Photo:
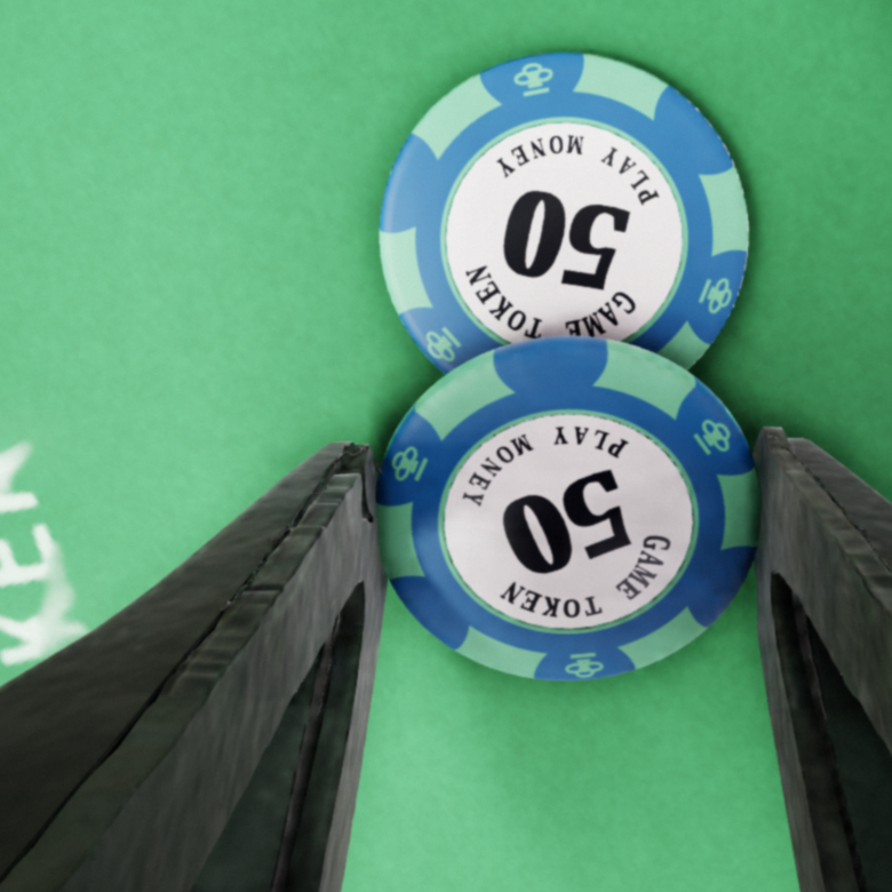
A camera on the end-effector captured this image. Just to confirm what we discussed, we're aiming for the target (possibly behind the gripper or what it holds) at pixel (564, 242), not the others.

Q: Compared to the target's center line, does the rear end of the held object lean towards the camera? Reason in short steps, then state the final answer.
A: If it were straight, the held object would be seen about 27° from end-on
It's seen about 34° from end-on
Its rear end leans 34 - 27 = 7° away from the camera, so its leading end points towards the camera
So: no

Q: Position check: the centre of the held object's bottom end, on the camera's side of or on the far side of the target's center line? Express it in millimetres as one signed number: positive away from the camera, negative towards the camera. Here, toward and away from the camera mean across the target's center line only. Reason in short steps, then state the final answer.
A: Leading end at (568, 507), target at (564, 242)
Gap along the axis ≈ 6.0 mm
Pushed straight on, it lands at (568, 482)
Its miss has a component of 239.7 px away from the camera
Scale that way ≈ 8.82 px/mm
Offset = 239.7 / 8.82 = 27.2 mm
So: +27.2
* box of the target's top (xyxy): [377, 54, 749, 419]
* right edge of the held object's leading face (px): (757, 503)
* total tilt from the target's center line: 8°
